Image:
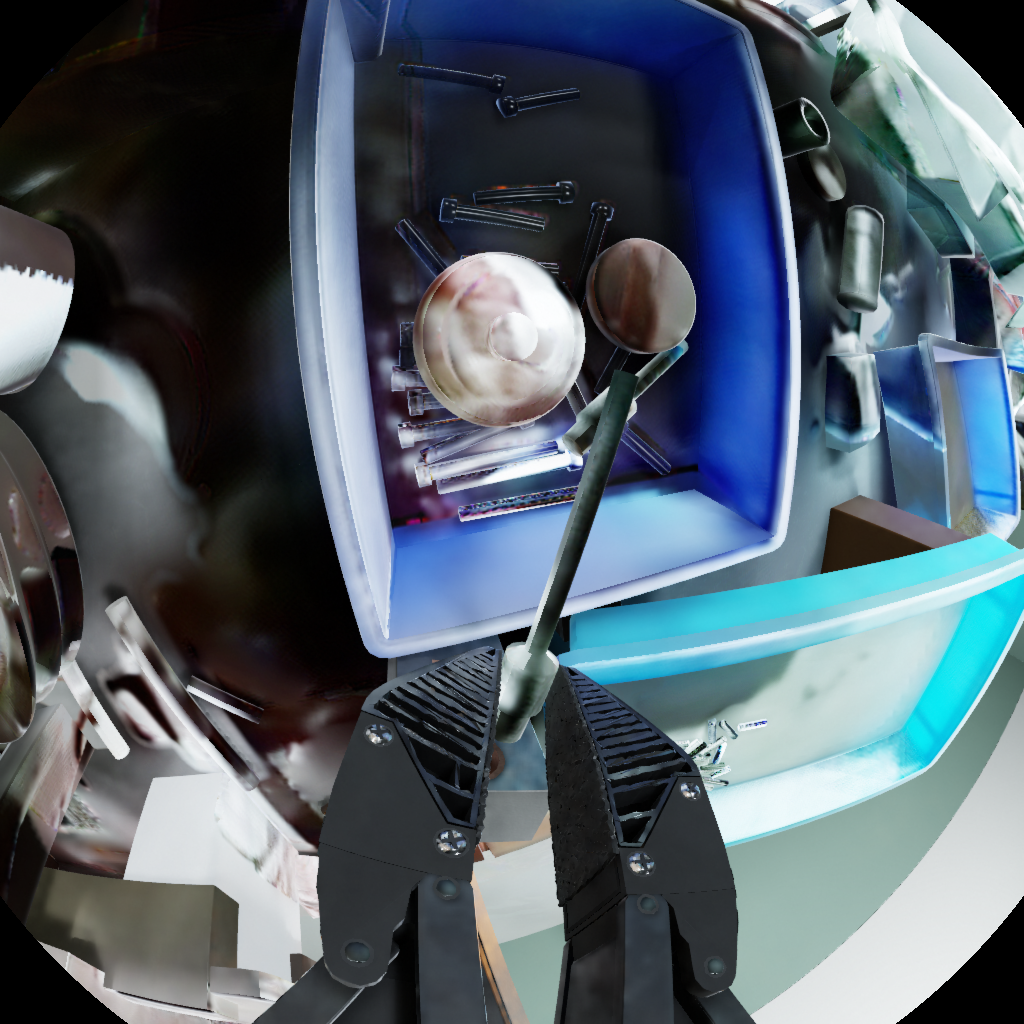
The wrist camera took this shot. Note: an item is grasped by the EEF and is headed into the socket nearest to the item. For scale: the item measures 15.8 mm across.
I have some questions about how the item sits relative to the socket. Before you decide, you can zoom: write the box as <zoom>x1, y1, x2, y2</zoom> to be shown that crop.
<zoom>390, 560, 640, 810</zoom>
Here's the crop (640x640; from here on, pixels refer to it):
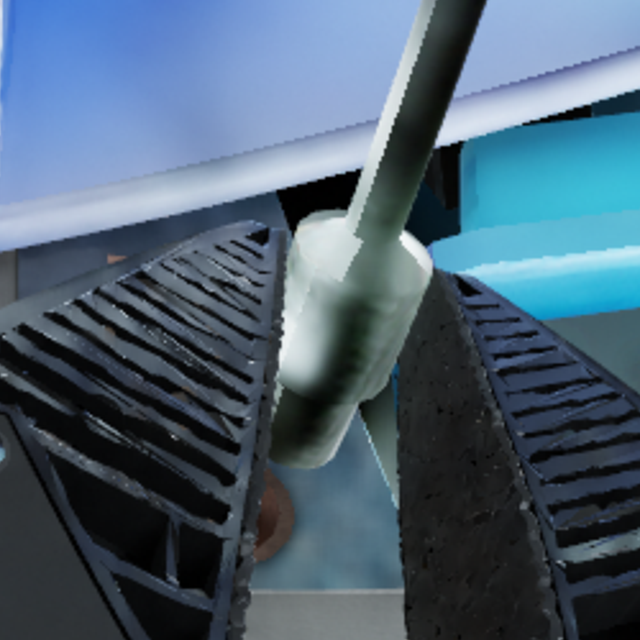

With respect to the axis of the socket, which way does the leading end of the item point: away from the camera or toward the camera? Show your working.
Leading end at [292, 437]
50 mm back along its center line: [420, 96]
If it were straight, that would be at [414, 89]
The difference has a component of 5.3 px toward the camera
At about 3.49 px/mm, that's 5.3 / 3.49 = 1.5 mm
Its rear end leans asin(1.5 / 50) = 2° that way, so its leading end points away from the camera
Answer: Away

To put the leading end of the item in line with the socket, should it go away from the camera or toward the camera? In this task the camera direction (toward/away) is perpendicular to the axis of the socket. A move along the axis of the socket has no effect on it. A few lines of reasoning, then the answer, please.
Leading end at [292, 437], socket at [203, 499]
Gap along the axis ≈ 8.0 mm
Pushed straight in, it lands at [276, 481]
Its miss has a component of 40.5 px away from the camera
Scale that way ≈ 5.25 px/mm
Offset = 40.5 / 5.25 = 7.7 mm
Answer: Toward
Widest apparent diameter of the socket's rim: 157 px
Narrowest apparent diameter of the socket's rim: 103 px
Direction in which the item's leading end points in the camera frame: [-0.27, 0.93, 0.25]
